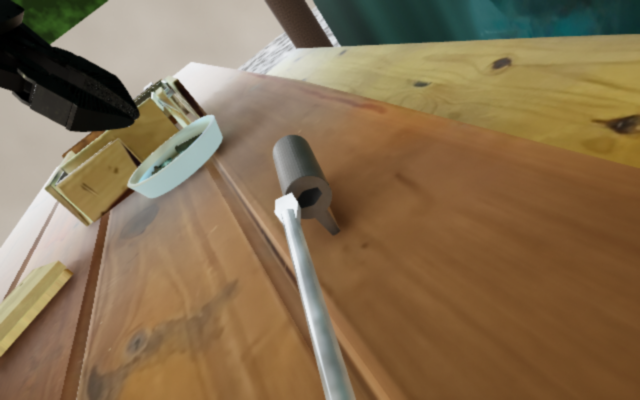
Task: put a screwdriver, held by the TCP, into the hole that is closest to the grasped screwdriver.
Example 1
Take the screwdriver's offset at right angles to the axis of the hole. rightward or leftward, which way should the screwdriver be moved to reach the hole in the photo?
rightward

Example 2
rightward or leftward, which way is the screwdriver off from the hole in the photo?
leftward

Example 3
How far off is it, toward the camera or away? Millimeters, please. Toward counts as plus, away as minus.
+4.5 mm

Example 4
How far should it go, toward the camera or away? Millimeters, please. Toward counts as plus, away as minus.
-4.5 mm
